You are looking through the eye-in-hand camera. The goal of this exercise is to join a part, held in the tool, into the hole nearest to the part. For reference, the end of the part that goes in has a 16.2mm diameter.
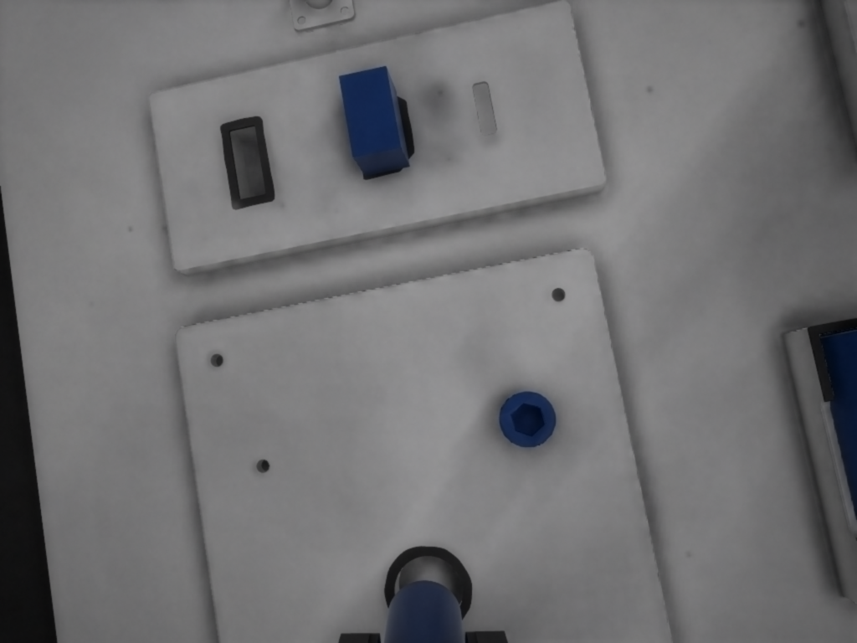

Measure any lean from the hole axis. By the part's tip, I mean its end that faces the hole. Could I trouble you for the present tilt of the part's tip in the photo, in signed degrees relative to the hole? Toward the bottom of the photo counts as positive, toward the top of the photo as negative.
-5.6°

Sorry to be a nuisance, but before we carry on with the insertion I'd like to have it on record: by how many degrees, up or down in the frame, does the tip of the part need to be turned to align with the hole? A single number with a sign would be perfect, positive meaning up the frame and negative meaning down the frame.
-5.6°

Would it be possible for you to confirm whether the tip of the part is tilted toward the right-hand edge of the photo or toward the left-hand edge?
It is tilted toward the left-hand edge.

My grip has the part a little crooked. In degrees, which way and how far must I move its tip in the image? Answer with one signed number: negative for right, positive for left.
-6.3°

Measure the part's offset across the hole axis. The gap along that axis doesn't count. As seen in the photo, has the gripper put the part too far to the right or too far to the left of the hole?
It has put it too far to the right.
